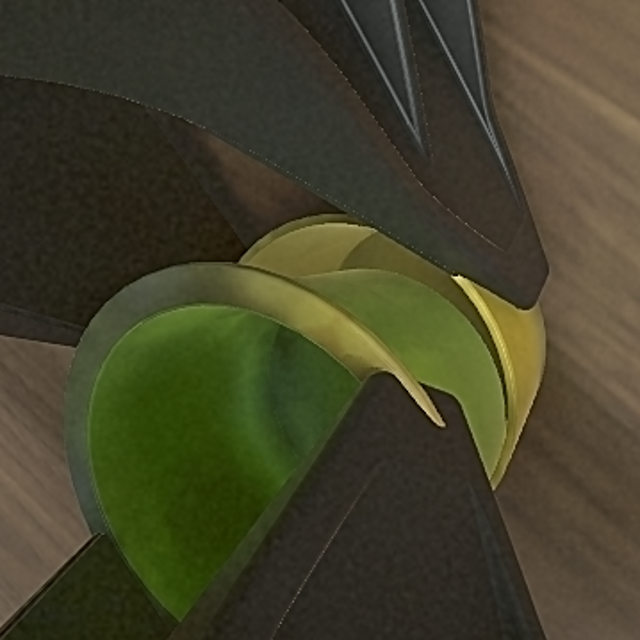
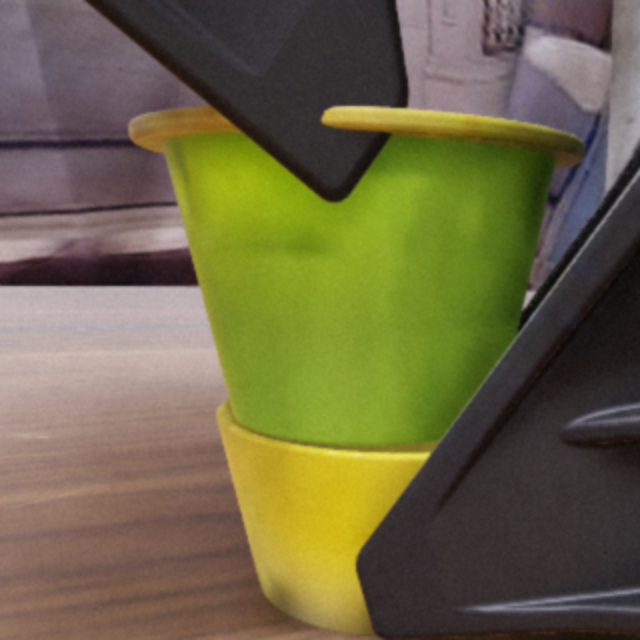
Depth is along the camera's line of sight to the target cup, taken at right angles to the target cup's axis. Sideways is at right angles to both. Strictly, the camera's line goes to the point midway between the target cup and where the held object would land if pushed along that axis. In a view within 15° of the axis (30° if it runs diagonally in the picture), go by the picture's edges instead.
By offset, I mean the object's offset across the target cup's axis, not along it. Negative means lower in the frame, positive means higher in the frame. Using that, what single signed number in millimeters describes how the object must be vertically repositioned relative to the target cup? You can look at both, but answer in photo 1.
+3.7 mm
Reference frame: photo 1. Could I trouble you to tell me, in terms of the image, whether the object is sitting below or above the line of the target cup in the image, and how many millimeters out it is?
Below, 3.7 mm
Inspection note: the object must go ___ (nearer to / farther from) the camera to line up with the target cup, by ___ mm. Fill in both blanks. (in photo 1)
Farther from, 3.7 mm
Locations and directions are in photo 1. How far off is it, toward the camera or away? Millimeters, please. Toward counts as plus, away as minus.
+3.7 mm
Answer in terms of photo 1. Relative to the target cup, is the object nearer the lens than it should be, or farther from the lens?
Nearer
